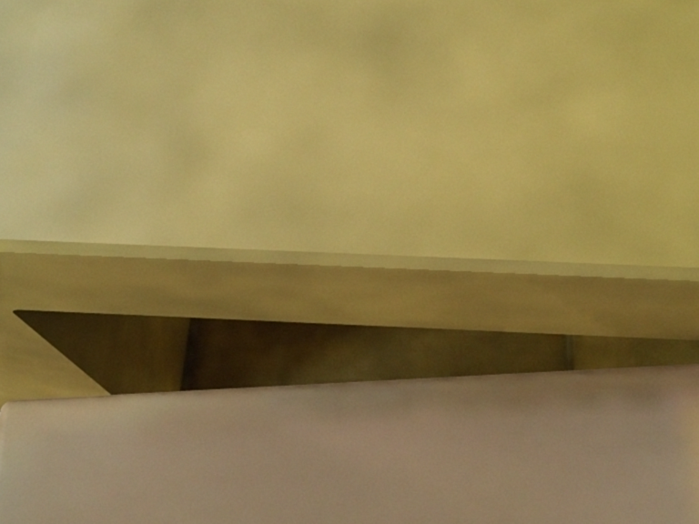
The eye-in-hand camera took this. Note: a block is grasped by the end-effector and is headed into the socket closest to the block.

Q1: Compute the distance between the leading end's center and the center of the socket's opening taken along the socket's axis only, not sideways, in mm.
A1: 5
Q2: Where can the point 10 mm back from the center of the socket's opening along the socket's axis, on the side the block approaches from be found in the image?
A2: (368, 498)
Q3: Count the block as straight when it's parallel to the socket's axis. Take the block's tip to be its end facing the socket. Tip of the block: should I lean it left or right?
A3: Right.
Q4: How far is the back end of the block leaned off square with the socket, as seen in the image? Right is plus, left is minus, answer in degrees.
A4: 6°
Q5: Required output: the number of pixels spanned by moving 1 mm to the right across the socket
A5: 8.5
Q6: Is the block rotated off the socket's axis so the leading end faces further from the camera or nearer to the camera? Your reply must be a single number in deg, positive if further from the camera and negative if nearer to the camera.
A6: 0
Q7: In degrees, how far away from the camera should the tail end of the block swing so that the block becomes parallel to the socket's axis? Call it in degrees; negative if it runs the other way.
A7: 0
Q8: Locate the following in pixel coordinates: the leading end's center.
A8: (361, 448)
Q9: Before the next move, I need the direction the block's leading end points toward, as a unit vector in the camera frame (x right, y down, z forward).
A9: [-0.05, -0.92, 0.39]
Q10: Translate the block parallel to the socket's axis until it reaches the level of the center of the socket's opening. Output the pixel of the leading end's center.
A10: (363, 407)
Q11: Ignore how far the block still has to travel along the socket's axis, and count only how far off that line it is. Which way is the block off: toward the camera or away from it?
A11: Toward the camera, 2 mm.
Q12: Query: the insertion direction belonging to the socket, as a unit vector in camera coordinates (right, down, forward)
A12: [0.06, -0.92, 0.39]
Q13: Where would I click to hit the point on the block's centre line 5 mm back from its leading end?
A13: (363, 493)
